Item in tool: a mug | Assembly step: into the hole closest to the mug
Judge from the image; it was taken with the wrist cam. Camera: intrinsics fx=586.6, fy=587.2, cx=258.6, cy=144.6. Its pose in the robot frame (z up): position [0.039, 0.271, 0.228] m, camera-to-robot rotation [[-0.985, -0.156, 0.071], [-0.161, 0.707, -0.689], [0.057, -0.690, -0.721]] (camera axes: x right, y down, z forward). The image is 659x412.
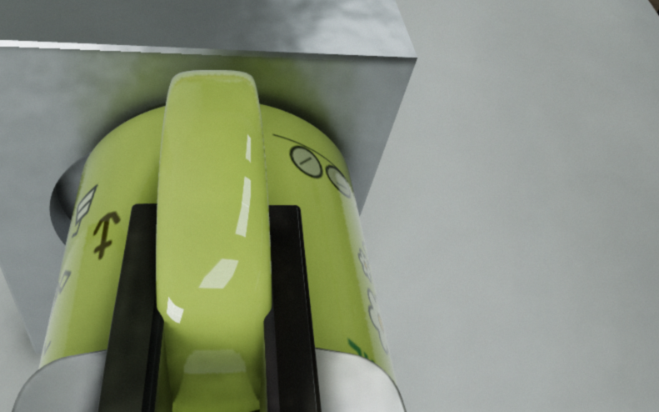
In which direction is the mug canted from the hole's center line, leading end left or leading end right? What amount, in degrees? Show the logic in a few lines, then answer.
Leading end at (217, 197)
50 mm back along its center line: (217, 351)
If it were straight, that would be at (219, 351)
The difference has a component of 1.6 px left
At about 3.93 px/mm, that's 1.6 / 3.93 = 0.4 mm
Its back end leans asin(0.4 / 50) = 0° that way
Answer: 0°

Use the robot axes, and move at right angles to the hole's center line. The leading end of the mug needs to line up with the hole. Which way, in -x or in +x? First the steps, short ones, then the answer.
Move right ≈ -11.6 mm, along [-0.98, -0.22, -0.03]
Move away from the camera ≈ 16.4 mm, along [0.03, 0.01, -1.00]
x: -11.6 × -0.98 + 16.4 × 0.03 = 11.9 mm
Answer: +x

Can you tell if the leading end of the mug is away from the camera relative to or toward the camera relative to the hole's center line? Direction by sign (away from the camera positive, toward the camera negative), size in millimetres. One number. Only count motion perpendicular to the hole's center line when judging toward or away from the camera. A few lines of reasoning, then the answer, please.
Leading end at (217, 197), hole at (181, 221)
Gap along the axis ≈ 2.7 mm
Pushed straight in, it lands at (217, 191)
Its miss has a component of 30.9 px toward the camera
Scale that way ≈ 1.89 px/mm
Offset = 30.9 / 1.89 = 16.3 mm
Answer: -16.3

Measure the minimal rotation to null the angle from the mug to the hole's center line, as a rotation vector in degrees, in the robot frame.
[0, 0, 0]

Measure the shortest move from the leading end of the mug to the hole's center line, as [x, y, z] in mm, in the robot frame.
[11.7, 2.6, -16.1]

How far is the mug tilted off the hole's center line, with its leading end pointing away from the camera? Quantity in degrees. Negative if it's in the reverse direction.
0

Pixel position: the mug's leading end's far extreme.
(213, 269)

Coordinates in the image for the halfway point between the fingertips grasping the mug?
(219, 235)

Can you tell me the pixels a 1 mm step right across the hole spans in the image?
3.0

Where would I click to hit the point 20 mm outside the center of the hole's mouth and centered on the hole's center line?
(179, 273)

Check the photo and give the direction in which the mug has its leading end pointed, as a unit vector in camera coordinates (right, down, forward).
[-0.05, -0.72, 0.69]

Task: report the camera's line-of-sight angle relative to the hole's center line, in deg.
54°
